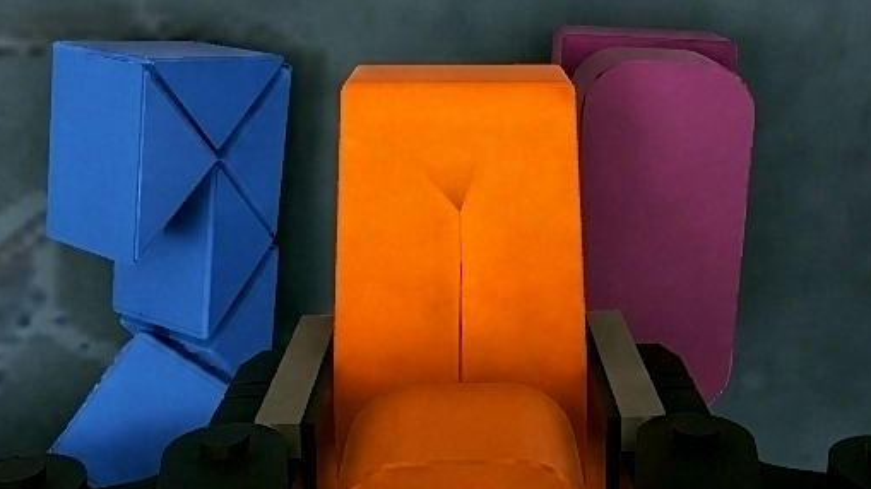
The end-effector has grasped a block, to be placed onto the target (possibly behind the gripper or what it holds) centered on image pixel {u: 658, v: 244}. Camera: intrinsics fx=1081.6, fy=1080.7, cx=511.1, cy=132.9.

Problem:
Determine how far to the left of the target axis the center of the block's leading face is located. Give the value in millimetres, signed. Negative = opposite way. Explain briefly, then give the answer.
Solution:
Leading end at [461, 269], target at [658, 244]
Gap along the axis ≈ 8.9 mm
Pushed straight on, it lands at [461, 252]
Its miss has a component of 190.0 px to the left
Scale that way ≈ 6.13 px/mm
Offset = 190.0 / 6.13 = 31.0 mm
=> 31.0
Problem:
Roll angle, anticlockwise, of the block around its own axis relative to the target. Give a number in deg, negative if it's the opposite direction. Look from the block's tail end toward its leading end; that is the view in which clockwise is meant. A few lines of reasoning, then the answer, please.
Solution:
Across its leading end, its midline runs from [360, 270] to [562, 267]
Matched to the target, that would run from [360, 265] to [561, 273]
So it's rolled about 3° anticlockwise
=> 3
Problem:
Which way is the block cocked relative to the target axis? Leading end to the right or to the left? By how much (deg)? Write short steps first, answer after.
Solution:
Leading end at [461, 269]
50 mm back along its center line: [458, 414]
If it were straight, that would be at [465, 412]
The difference has a component of 6.4 px to the left
At about 9.15 px/mm, that's 6.4 / 9.15 = 0.7 mm
Its tail end leans asin(0.7 / 50) = 1° that way, so its leading end points to the right
=> right, 1°
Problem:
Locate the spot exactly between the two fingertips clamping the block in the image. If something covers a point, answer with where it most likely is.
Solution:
[462, 396]
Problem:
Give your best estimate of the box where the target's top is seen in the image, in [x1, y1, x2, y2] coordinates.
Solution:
[559, 56, 763, 418]
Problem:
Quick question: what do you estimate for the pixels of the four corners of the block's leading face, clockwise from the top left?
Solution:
[353, 64], [563, 63], [560, 457], [365, 461]
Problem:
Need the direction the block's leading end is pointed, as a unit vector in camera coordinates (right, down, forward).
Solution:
[-0.04, -0.19, 0.98]
